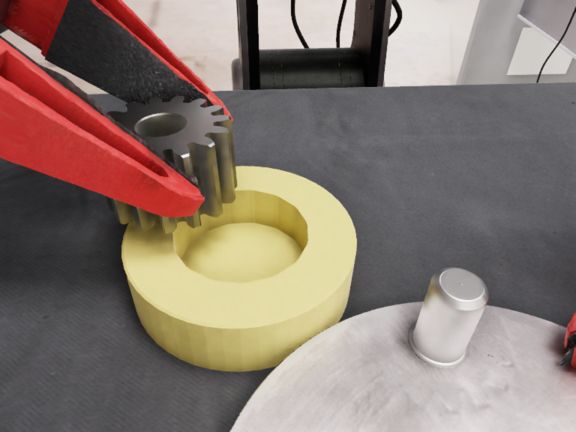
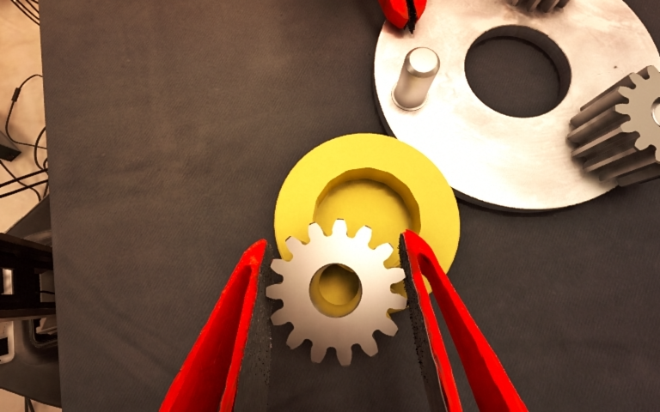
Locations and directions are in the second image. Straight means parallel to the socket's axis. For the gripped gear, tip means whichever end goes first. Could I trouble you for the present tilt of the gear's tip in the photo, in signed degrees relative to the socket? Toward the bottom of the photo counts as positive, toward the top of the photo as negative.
-3°
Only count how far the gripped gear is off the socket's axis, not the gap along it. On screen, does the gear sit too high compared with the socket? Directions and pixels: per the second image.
No
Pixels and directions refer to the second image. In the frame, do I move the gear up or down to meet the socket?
up
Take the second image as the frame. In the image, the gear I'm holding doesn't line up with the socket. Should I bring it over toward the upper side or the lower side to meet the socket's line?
upper
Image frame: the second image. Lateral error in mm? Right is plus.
-11 mm
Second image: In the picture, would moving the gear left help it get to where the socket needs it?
No
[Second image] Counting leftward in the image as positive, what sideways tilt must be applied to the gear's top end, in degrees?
-2°
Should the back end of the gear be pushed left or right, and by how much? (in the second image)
Right, 2°
